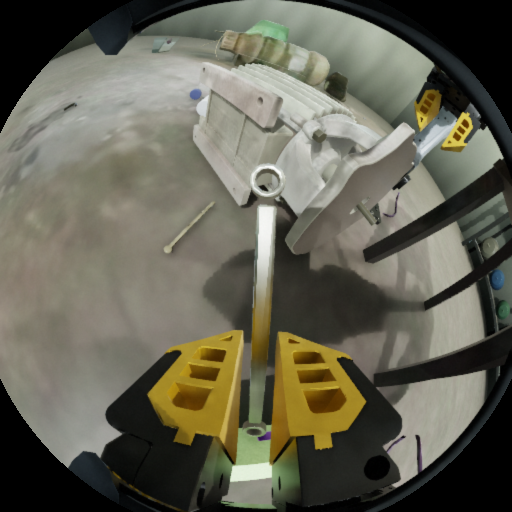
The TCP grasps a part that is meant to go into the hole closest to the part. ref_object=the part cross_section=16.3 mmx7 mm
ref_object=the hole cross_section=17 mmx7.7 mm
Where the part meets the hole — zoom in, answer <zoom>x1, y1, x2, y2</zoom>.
<zoom>200, 360, 300, 460</zoom>
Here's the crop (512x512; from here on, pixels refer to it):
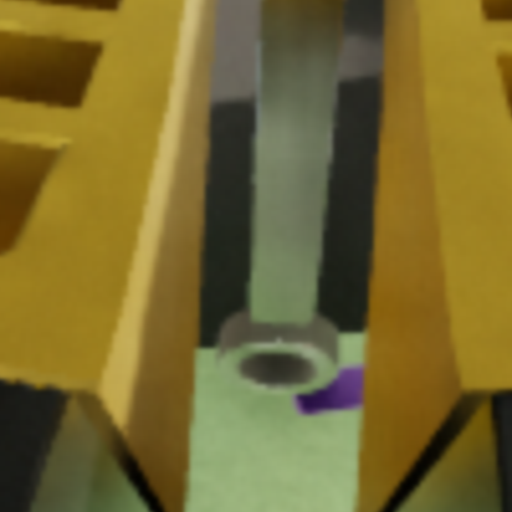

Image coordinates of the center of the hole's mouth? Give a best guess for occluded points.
[353, 387]

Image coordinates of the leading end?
[276, 379]

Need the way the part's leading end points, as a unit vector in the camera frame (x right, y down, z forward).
[-0.04, 0.99, 0.13]

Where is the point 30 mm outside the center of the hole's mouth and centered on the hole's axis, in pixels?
[373, 284]

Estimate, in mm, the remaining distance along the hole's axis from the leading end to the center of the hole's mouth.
10.6 mm

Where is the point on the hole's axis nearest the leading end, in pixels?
[359, 354]

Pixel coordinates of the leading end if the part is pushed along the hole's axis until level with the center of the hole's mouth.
[273, 411]

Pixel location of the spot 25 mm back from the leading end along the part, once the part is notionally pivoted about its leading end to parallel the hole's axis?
[285, 288]

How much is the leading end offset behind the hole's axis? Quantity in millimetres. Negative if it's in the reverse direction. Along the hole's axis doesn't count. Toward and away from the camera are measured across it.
-6.3

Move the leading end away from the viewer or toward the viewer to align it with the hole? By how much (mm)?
6.3 mm away

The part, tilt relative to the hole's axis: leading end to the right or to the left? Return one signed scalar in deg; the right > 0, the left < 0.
1

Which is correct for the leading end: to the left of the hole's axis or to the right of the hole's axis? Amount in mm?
11.0 mm left

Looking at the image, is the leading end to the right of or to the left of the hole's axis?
left

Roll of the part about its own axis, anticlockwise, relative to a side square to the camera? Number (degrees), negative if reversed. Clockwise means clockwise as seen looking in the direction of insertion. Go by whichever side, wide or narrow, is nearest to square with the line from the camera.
0

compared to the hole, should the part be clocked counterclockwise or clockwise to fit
counterclockwise

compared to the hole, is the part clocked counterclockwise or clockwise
clockwise

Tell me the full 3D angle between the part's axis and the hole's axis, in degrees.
1
